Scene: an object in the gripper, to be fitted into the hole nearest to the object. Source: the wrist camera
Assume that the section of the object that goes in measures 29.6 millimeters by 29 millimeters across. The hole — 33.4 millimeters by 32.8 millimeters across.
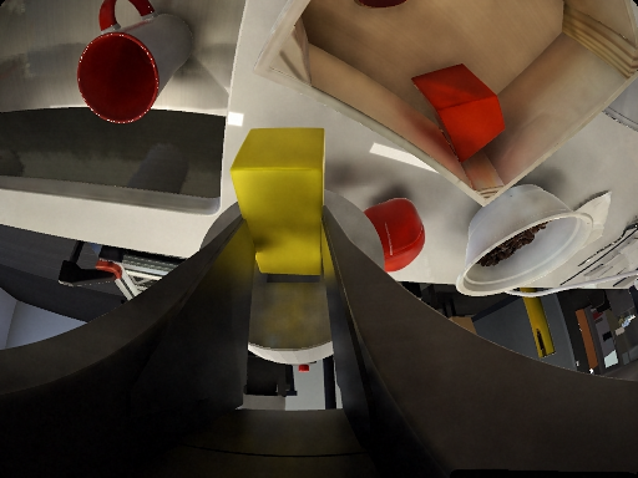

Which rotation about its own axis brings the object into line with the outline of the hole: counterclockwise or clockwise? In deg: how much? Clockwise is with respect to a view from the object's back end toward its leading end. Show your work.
Across its leading end, its midline runs from [265, 249] to [322, 251]
Matched to the hole, that would run from [264, 250] to [322, 249]
So it's rolled about 4° clockwise
Answer: counterclockwise, 4°
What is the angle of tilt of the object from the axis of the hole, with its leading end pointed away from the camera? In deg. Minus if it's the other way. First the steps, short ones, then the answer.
If it were straight, the object would be seen about 32° from end-on
It's seen about 37° from end-on
Its back end leans 37 - 32 = 5° away from the camera, so its leading end points toward the camera
Answer: -5
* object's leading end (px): [293, 250]
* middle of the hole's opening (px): [287, 253]
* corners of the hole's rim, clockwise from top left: [258, 228], [319, 226], [321, 282], [252, 282]
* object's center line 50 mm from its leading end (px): [282, 168]
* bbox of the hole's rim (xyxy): [252, 226, 321, 282]
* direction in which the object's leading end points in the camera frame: [0.01, 0.62, 0.78]
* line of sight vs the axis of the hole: 31°
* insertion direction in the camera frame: [0.00, 0.56, 0.83]
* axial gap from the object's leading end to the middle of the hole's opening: 2.6 mm
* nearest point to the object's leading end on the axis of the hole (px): [287, 250]
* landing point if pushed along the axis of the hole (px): [293, 252]
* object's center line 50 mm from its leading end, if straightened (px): [283, 175]
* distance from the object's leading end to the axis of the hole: 3.2 mm
